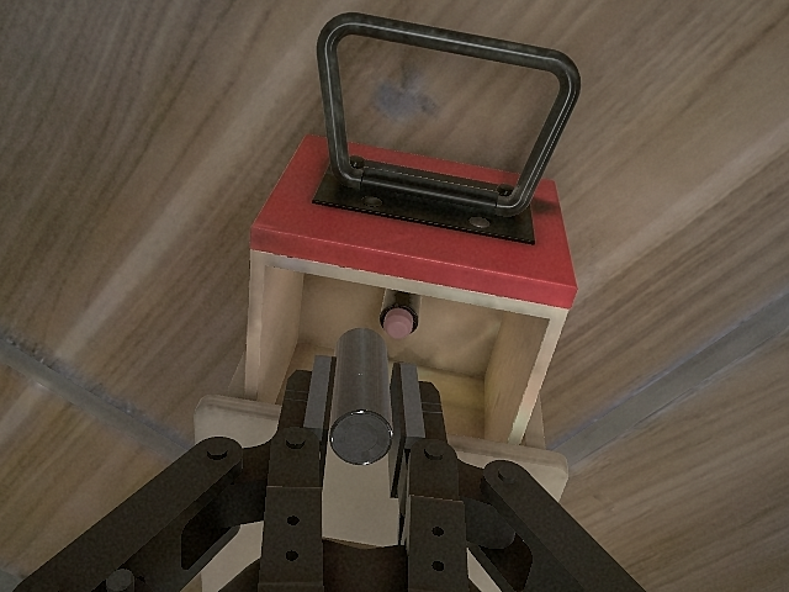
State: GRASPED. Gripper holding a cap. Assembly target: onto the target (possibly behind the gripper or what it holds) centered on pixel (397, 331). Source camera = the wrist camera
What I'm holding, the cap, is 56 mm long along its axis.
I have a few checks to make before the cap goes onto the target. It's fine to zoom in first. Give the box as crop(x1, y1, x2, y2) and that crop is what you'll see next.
crop(250, 220, 450, 420)
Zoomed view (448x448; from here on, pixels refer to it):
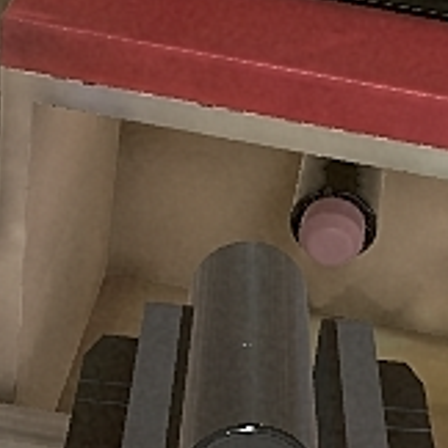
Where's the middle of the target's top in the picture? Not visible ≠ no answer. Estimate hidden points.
(329, 248)
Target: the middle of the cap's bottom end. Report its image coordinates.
(248, 294)
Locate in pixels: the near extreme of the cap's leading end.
(256, 241)
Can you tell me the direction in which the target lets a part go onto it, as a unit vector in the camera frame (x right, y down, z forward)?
[0.10, -0.56, 0.82]
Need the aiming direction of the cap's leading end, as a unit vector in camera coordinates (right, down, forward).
[-0.05, -0.36, 0.93]
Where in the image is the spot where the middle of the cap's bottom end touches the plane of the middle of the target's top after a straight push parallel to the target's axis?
(270, 193)
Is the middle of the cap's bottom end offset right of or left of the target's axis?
left
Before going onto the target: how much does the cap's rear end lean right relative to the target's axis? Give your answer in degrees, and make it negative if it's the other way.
+6.0
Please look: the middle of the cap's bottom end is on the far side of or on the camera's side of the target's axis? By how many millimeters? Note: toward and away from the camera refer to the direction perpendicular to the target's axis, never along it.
camera's side, 9.5 mm
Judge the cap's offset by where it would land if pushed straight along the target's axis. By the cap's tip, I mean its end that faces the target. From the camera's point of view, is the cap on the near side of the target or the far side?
The near side.
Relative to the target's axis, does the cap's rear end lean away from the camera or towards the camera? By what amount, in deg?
towards, 14.1°
